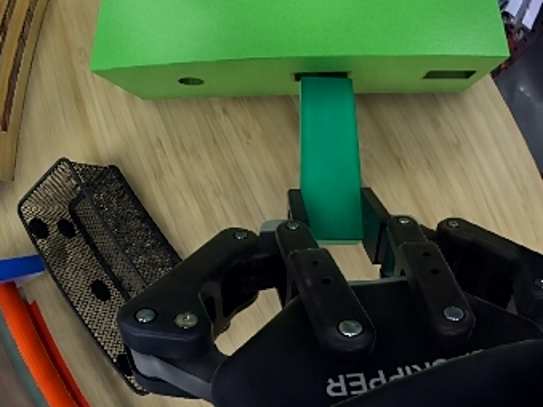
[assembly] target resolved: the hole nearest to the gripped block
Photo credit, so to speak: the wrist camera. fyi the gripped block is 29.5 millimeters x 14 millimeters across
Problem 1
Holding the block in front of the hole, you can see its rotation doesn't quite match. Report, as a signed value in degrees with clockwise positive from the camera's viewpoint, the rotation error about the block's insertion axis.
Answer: +6 degrees
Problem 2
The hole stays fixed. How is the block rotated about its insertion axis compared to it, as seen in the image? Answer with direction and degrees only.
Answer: clockwise 6 degrees
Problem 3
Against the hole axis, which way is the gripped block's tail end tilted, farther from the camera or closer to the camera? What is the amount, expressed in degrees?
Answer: 20° closer
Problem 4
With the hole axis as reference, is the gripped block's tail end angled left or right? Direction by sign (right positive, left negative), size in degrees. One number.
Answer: 1
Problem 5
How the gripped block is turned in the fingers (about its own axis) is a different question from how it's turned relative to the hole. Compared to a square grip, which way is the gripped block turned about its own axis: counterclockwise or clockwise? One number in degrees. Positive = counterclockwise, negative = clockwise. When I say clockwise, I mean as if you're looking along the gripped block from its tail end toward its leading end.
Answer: 2
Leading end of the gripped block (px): [325, 83]
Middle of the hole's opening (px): [321, 76]
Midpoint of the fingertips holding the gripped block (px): [327, 206]
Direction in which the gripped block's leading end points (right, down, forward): [0.05, -0.85, 0.52]
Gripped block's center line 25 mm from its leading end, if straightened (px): [326, 126]
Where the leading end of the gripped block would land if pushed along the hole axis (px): [325, 76]
